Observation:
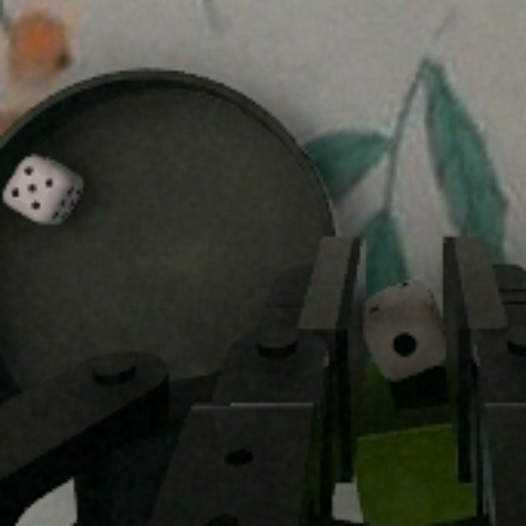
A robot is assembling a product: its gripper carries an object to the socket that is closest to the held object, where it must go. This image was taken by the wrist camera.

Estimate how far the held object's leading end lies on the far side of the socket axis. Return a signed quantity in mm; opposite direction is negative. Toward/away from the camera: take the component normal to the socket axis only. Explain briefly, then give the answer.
Leading end at (419, 360), socket at (431, 385)
Gap along the axis ≈ 3.8 mm
Pushed straight in, it lands at (423, 382)
Its miss has a component of 4.7 px further from the camera
Scale that way ≈ 2.75 px/mm
Offset = 4.7 / 2.75 = 1.7 mm
Answer: 1.7
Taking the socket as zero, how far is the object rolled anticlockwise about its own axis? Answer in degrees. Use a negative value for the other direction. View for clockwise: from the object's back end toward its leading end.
-1
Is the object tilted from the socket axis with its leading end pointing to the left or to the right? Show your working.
Leading end at (419, 360)
10 mm back along its center line: (395, 308)
If it were straight, that would be at (410, 303)
The difference has a component of 15.6 px to the left
At about 6.07 px/mm, that's 15.6 / 6.07 = 2.6 mm
Its back end leans asin(2.6 / 10) = 15° that way, so its leading end points to the right
Answer: Right
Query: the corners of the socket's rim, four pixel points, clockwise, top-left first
(389, 372), (470, 360), (477, 399), (388, 412)
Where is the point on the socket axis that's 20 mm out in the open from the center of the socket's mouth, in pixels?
(411, 270)
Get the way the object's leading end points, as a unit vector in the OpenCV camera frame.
[0.41, 0.90, 0.13]
